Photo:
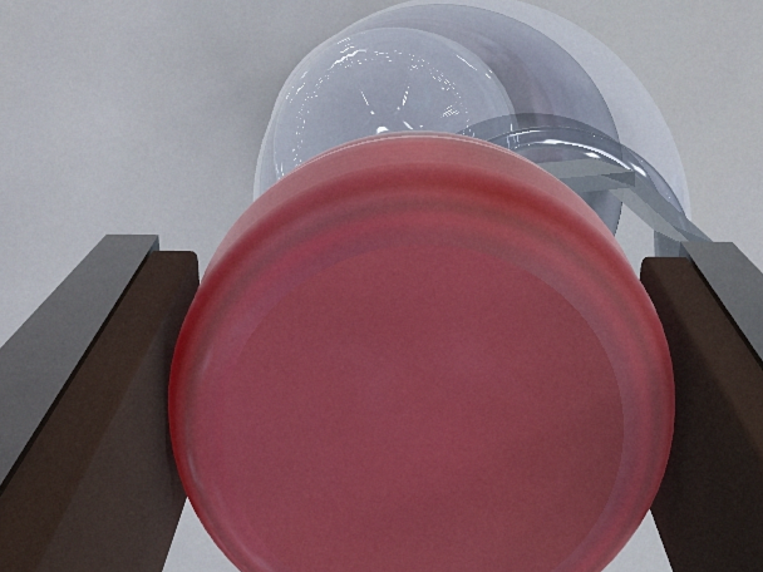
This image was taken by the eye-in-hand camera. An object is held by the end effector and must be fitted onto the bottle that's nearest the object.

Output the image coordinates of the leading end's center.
(417, 341)
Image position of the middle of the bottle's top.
(584, 315)
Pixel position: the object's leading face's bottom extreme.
(416, 530)
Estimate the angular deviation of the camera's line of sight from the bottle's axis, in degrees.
19°
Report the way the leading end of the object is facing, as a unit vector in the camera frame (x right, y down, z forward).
[0.00, -0.30, 0.95]
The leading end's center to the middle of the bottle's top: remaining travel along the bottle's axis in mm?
16.2 mm
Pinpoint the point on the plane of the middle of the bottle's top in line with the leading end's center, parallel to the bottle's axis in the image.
(398, 297)
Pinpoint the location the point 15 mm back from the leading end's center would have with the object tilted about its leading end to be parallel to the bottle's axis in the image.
(443, 399)
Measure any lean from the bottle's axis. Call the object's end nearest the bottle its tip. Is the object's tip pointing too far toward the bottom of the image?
No
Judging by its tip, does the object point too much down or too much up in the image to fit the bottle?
up
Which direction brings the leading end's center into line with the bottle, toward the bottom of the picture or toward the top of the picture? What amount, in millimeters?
down, 2.0 mm
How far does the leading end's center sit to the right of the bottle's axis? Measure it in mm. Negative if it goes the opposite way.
-17.0
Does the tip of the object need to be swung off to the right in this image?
No.
